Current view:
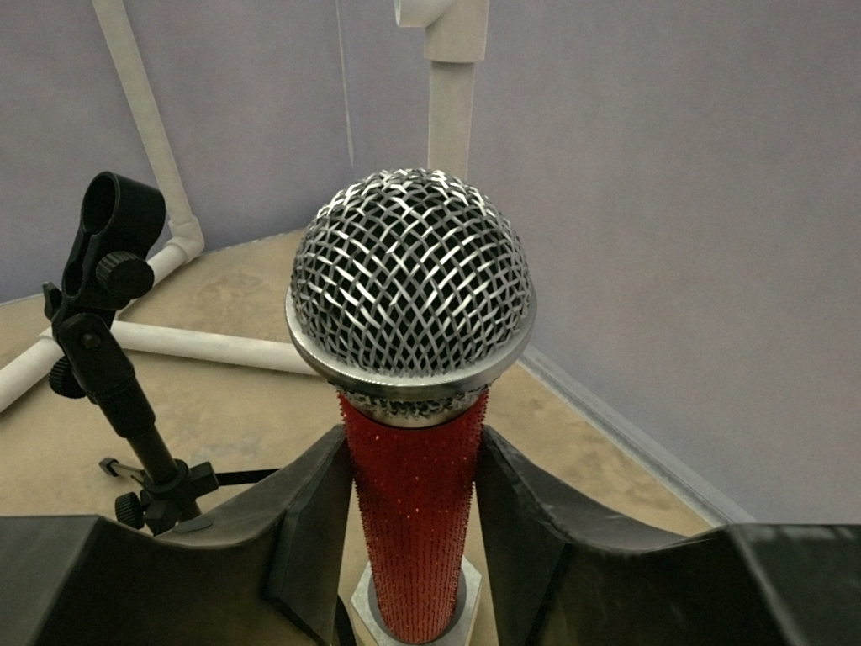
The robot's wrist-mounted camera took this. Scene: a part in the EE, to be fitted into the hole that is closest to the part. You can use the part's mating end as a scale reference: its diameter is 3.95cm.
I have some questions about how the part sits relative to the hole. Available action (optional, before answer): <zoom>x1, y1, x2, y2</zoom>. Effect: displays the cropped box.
<zoom>310, 326, 630, 646</zoom>
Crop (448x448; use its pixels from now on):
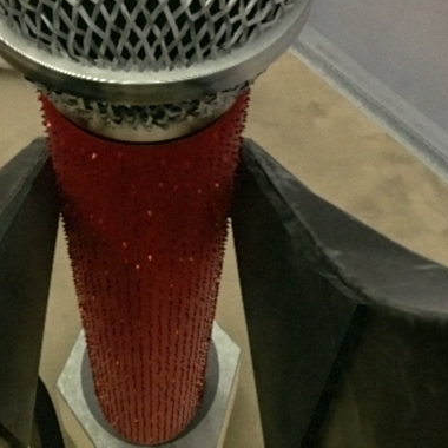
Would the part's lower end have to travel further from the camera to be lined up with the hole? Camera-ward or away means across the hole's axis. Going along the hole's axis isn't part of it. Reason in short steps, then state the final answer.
Lower end at (149,384), hole at (150,366)
Gap along the axis ≈ 3.3 mm
Pushed straight in, it lands at (149,388)
Its miss has a component of 21.5 px nearer to the camera
Scale that way ≈ 2.84 px/mm
Offset = 21.5 / 2.84 = 7.6 mm
Final answer: yes
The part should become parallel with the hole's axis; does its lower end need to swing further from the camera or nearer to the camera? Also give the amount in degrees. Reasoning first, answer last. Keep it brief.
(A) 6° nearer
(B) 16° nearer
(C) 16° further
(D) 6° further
If it were straight, the part would be seen about 22° from end-on
It's seen about 16° from end-on
Its upper end leans 22 - 16 = 6° nearer to the camera, so its lower end points further from the camera
Final answer: A
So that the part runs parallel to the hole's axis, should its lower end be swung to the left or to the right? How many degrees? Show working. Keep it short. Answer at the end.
Lower end at (149,384)
50 mm back along its center line: (148,334)
If it were straight, that would be at (146,317)
The difference has a component of 1.2 px to the right
At about 3.13 px/mm, that's 1.2 / 3.13 = 0.4 mm
Its upper end leans asin(0.4 / 50) = 0° that way
Final answer: 0°
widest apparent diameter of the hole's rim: 124 px
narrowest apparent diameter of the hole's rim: 116 px
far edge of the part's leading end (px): (147,330)
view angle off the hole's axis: 23°
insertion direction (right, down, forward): [0.00, 0.80, 0.60]
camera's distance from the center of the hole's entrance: 28.6 cm
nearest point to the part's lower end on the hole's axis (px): (150,362)
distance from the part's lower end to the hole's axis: 7.6 mm
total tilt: 6°
